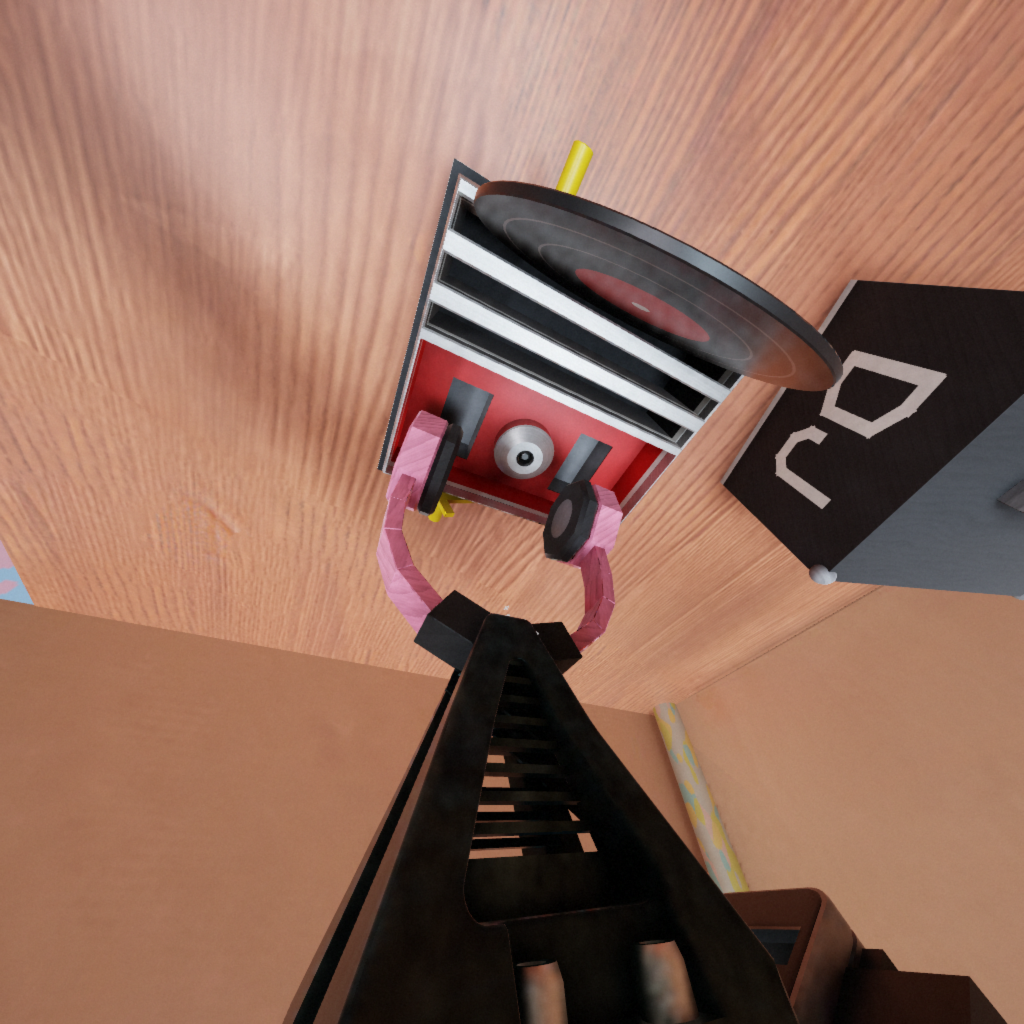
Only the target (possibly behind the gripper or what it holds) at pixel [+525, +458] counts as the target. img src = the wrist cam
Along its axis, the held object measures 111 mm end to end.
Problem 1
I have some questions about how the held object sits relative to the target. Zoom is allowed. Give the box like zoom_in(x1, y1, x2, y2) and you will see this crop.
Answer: zoom_in(350, 390, 660, 700)
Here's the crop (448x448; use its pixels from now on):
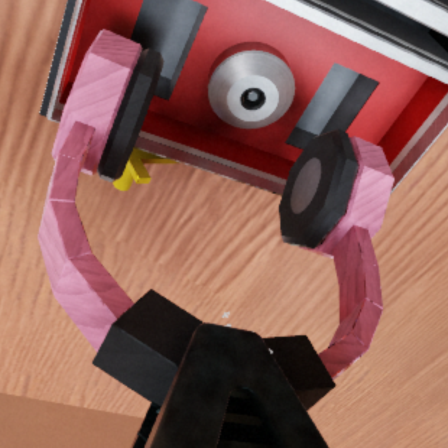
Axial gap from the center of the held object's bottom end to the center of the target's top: 19.0 mm
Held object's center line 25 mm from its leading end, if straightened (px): (231, 160)
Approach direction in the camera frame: [-0.06, -0.61, 0.79]
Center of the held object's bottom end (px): (228, 122)
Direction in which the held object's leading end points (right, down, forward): [0.02, -0.61, 0.79]
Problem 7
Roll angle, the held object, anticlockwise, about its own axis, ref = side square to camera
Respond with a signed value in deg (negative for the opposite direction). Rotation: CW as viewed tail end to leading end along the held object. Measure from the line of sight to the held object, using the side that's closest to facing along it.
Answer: -22
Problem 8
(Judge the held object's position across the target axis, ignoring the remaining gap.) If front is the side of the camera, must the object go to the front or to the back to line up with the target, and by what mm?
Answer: To the back, 1.8 mm.
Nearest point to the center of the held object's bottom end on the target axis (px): (257, 122)
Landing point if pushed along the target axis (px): (226, 99)
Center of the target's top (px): (253, 99)
